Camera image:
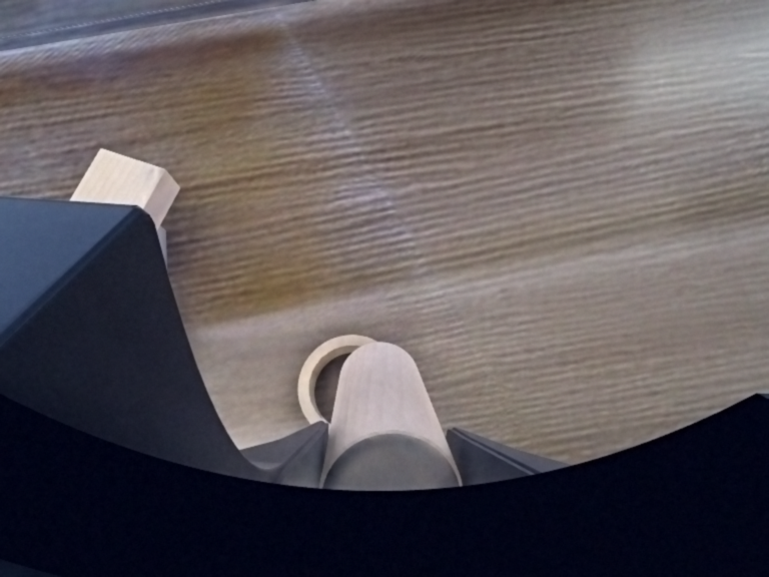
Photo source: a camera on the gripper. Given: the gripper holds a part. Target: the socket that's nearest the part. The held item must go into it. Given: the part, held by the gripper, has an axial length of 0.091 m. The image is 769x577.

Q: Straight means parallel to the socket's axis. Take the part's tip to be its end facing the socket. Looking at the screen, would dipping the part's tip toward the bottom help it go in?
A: Yes
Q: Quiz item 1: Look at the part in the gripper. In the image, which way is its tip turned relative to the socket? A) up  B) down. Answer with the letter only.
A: A
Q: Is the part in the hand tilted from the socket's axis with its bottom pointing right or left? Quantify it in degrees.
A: Left, 3°
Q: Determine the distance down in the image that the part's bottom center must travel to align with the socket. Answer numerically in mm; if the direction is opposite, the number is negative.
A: 1
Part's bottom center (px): [379, 381]
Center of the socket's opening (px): [350, 386]
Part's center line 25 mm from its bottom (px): [381, 402]
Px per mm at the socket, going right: 2.5
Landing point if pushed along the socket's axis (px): [380, 384]
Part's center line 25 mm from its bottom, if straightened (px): [377, 370]
